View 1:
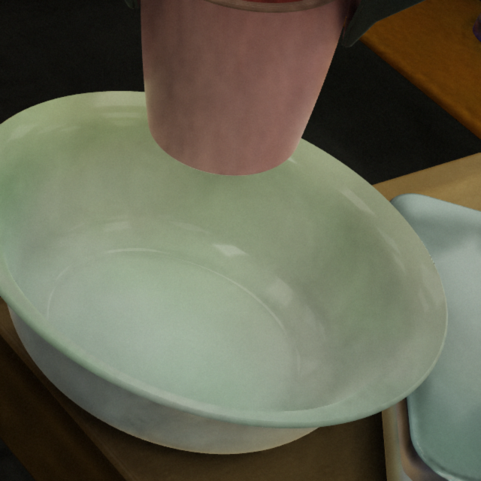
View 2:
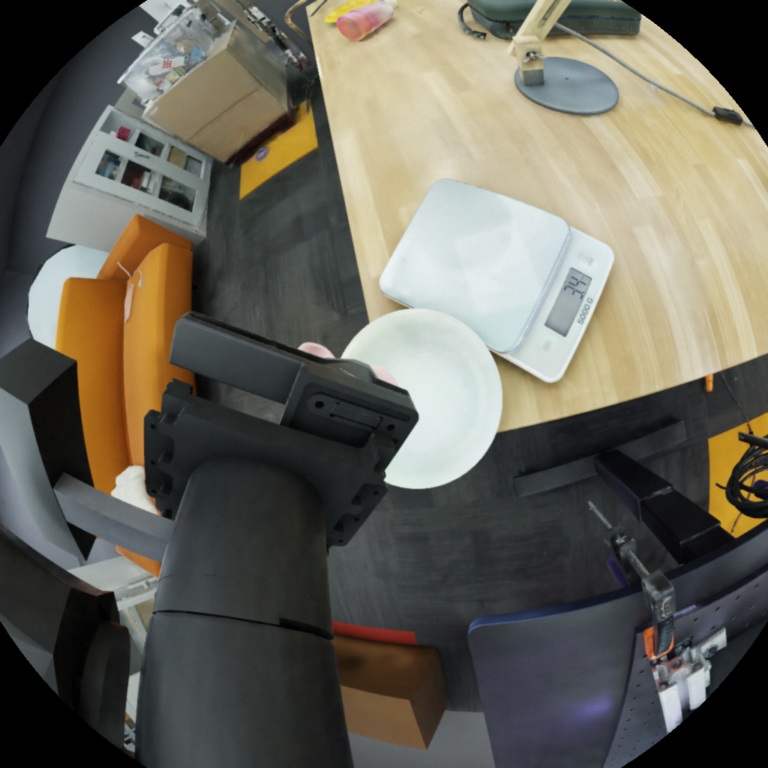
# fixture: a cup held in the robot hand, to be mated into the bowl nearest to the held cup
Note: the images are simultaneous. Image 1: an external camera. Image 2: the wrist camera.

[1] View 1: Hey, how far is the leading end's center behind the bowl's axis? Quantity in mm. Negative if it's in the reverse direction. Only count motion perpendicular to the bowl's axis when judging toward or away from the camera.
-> 17

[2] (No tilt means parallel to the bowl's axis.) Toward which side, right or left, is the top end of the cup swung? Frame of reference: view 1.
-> left

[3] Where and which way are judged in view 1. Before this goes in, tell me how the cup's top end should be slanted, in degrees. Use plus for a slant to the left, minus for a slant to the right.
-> -9°

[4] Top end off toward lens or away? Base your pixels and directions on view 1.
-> toward

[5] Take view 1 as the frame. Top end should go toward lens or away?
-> away
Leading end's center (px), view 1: (223, 130)
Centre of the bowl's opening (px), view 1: (213, 238)
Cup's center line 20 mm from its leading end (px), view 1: (231, 77)
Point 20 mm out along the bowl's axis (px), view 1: (233, 188)
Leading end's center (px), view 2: (374, 394)
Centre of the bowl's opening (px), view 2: (408, 399)
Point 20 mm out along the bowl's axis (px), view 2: (400, 399)
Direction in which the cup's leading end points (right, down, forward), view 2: [0.43, -0.17, 0.89]
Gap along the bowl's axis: 28 mm
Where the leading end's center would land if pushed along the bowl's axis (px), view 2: (388, 394)
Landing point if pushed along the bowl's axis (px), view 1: (197, 198)

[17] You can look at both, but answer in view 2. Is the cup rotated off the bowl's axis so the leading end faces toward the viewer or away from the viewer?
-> Toward

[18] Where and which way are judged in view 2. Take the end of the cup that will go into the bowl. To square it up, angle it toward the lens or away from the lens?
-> Away from the lens
